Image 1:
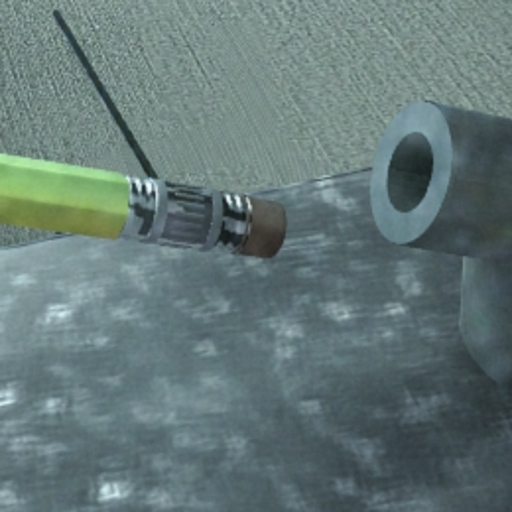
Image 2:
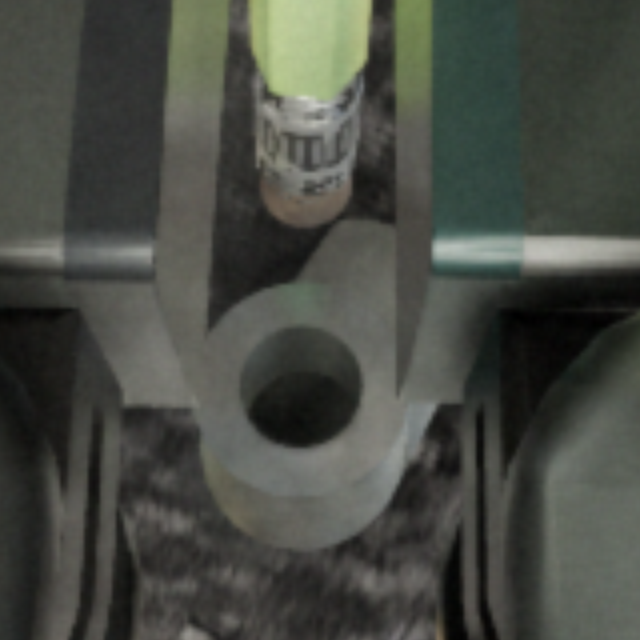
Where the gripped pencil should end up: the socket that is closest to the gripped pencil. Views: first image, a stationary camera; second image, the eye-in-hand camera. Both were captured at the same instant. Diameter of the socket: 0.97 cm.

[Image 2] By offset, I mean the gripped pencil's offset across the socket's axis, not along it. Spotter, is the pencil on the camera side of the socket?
No
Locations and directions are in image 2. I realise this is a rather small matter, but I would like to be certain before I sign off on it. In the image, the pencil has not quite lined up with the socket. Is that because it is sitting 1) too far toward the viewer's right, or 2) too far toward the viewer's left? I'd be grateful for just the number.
1
